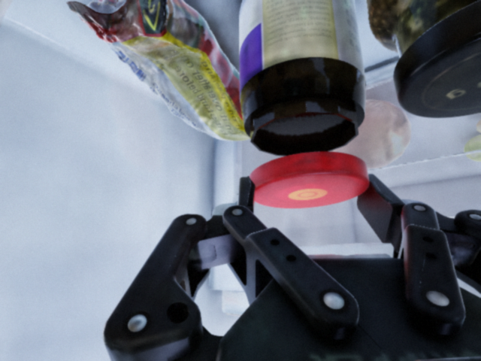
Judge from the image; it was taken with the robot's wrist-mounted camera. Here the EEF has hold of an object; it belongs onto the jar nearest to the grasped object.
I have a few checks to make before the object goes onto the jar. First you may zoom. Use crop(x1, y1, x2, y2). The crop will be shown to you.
crop(180, 20, 400, 240)
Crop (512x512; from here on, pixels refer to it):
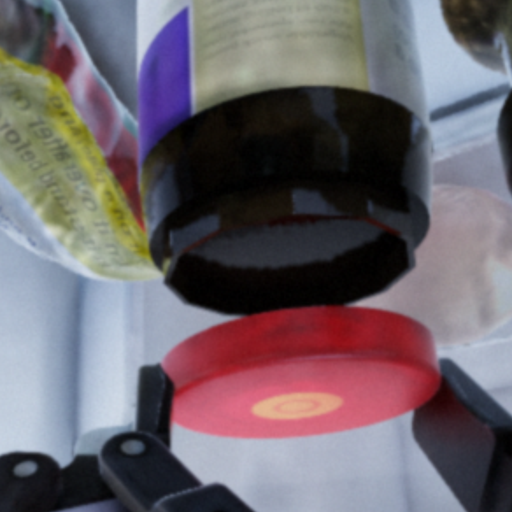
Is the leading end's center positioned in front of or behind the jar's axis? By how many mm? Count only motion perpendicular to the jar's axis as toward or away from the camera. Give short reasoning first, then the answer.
Leading end at (291, 362), jar at (286, 274)
Gap along the axis ≈ 18.2 mm
Pushed straight on, it lands at (286, 292)
Its miss has a component of 18.0 px away from the viewer
Scale that way ≈ 1.62 px/mm
Offset = 18.0 / 1.62 = 11.1 mm
=> 11.1 mm behind
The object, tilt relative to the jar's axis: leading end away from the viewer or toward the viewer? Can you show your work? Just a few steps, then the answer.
If it were straight, the object would be seen about 74° from end-on
It's seen about 70° from end-on
Its tail end leans 74 - 70 = 4° toward the viewer, so its leading end points away from the viewer
=> away
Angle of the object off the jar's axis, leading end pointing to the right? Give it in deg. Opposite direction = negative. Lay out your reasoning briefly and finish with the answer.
Leading end at (291, 362)
10 mm back along its center line: (296, 402)
If it were straight, that would be at (294, 403)
The difference has a component of 1.8 px to the right
At about 4.33 px/mm, that's 1.8 / 4.33 = 0.4 mm
Its tail end leans asin(0.4 / 10) = 2° that way, so its leading end points to the left
=> -2
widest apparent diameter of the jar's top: 253 px
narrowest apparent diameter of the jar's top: 101 px
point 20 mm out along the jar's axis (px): (291, 356)
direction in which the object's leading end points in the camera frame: [-0.03, -0.94, 0.34]
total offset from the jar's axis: 11.1 mm
